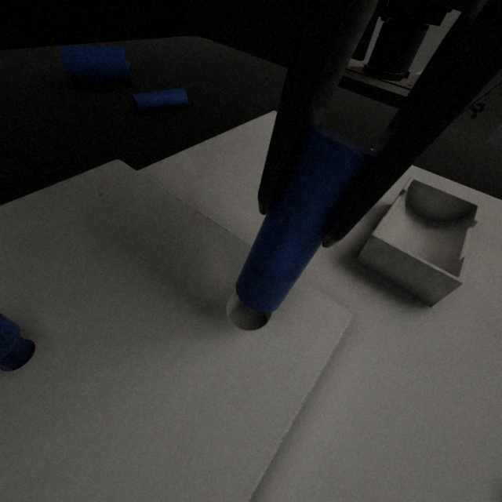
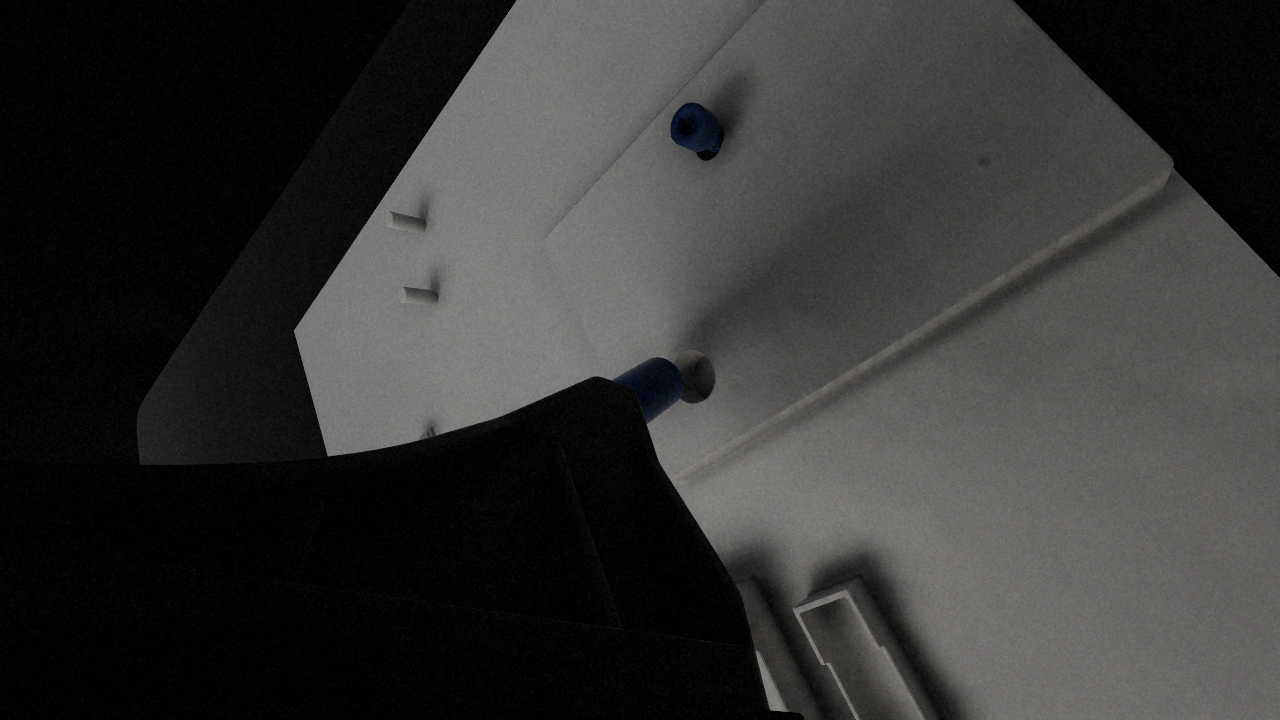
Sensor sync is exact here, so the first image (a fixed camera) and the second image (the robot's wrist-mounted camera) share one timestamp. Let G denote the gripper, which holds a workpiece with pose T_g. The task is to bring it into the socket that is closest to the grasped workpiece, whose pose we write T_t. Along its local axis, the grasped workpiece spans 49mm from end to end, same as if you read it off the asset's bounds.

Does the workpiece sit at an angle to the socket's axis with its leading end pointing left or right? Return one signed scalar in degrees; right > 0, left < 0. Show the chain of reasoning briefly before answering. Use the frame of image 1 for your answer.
Leading end at [258, 292]
30 mm back along its center line: [300, 215]
If it were straight, that would be at [272, 224]
The difference has a component of 27.8 px right
At about 4.27 px/mm, that's 27.8 / 4.27 = 6.5 mm
Its rear end leans asin(6.5 / 30) = 13° that way, so its leading end points left
So: -13

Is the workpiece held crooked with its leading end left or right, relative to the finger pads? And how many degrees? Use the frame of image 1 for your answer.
0°

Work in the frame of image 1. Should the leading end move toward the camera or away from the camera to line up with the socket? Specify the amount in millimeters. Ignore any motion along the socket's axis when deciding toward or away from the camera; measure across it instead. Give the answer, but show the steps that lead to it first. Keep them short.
Image 1: leading end at [258, 292], socket at [249, 307]
Image 2: leading end at [661, 381], socket at [691, 376]
Let g be the gap along the axis, d the offset away from image 1's camera, and s the offset to the right in image 1
s ≈ 2.1 mm
In image 1 it looks 5.1 mm out along the axis: 0.45 g + 0.89 d - 0.02 s = 5.1
In image 2 it looks 9.3 mm out along the axis: 0.53 g - 0.73 d + 0.43 s = 9.3
Solving: g = 14.0 mm, d = -1.3 mm
So: Away, 1.3 mm

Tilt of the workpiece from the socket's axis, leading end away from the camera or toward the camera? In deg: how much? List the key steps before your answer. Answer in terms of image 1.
Leading end at [258, 292]
30 mm back along its center line: [300, 215]
If it were straight, that would be at [272, 224]
The difference has a component of 18.5 px away from the camera
At about 2.85 px/mm, that's 18.5 / 2.85 = 6.5 mm
Its rear end leans asin(6.5 / 30) = 13° that way, so its leading end points toward the camera
So: Toward, 13°
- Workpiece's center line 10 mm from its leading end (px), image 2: [644, 392]
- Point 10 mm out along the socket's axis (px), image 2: [674, 377]
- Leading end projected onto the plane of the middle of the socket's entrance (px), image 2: [686, 380]
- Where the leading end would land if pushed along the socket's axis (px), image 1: [254, 312]

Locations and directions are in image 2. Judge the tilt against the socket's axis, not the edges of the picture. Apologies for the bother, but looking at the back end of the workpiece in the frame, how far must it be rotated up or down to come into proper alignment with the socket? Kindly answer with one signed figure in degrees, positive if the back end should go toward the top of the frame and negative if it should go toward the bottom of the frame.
+17°

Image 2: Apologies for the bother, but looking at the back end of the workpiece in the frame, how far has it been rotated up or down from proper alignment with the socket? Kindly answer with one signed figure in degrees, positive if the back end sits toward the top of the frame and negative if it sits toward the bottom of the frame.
-17°
